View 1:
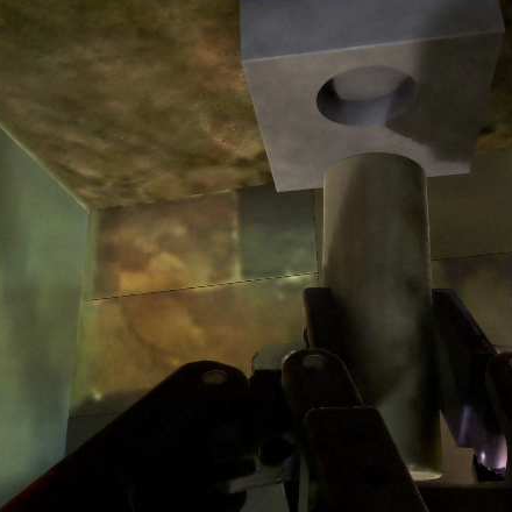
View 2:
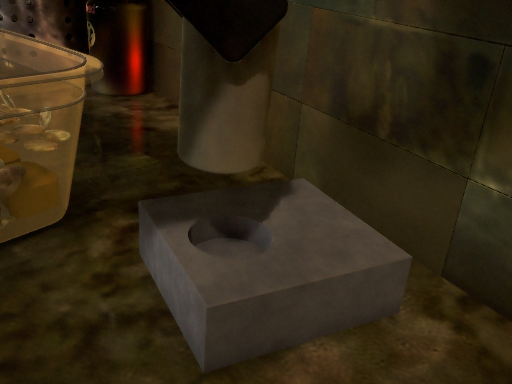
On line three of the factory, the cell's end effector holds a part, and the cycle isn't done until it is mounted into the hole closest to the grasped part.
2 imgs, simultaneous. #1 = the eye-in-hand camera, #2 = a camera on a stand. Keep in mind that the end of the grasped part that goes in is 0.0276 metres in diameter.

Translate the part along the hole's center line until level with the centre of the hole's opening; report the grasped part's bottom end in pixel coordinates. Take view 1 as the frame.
(363, 85)

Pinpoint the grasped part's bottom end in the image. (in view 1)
(374, 177)

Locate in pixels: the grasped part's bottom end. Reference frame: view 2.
(220, 155)

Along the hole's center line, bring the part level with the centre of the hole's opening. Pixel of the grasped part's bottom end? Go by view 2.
(216, 238)

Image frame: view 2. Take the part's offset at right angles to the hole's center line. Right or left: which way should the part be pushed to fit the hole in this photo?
It should be pushed to the right.

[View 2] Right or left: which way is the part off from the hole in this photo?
It's off to the left.

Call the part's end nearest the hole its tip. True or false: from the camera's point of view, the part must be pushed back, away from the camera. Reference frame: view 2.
True

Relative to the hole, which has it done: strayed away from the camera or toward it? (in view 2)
toward

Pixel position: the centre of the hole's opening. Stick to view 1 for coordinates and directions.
(366, 97)

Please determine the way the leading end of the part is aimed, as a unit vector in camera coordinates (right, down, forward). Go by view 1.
[0.05, -0.90, 0.42]

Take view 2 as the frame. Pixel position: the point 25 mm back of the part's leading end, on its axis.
(226, 79)

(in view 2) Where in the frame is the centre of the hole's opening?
(230, 234)

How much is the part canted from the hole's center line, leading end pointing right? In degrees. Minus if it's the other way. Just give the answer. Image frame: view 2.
-2

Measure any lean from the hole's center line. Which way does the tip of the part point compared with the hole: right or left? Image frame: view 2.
Left

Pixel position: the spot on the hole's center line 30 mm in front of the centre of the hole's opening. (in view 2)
(235, 155)

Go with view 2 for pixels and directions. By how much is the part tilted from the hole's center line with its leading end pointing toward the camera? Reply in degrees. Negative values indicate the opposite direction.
-4

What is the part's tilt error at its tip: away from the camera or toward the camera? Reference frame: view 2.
The tip is off by 4° away from the camera.
